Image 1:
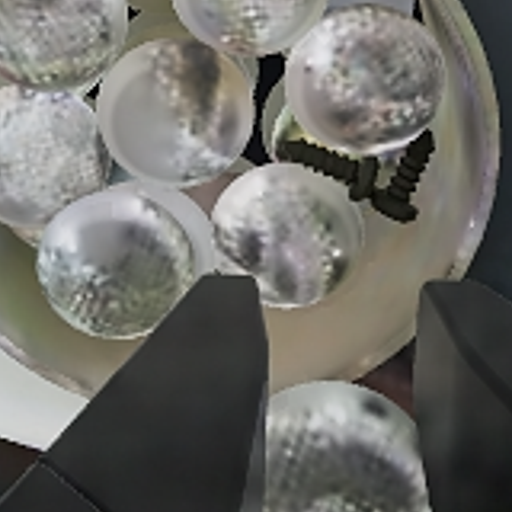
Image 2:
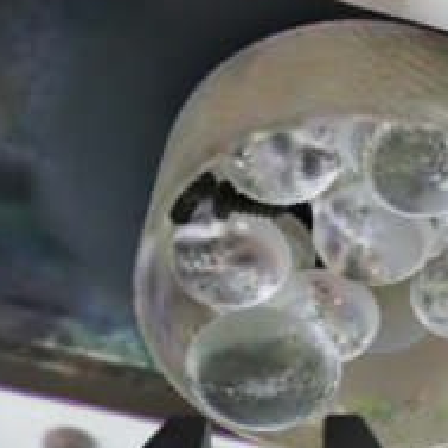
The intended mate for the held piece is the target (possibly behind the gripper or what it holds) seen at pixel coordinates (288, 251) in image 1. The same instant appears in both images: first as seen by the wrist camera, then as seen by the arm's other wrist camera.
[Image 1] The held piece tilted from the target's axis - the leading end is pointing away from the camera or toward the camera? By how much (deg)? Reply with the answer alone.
2 degrees away
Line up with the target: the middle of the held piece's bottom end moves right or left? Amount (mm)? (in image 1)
0.5 mm left
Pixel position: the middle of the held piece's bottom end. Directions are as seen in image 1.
[329, 471]
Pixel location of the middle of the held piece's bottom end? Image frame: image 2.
[263, 363]
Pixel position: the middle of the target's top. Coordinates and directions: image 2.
[280, 165]
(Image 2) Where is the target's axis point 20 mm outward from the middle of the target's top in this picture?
[273, 272]
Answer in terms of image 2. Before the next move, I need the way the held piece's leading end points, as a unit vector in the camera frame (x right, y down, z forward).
[-0.01, -0.62, 0.79]
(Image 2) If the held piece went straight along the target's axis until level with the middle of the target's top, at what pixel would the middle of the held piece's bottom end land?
[275, 164]
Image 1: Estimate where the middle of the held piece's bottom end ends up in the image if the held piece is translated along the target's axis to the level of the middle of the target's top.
[293, 253]
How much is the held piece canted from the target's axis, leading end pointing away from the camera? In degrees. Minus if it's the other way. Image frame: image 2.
-2
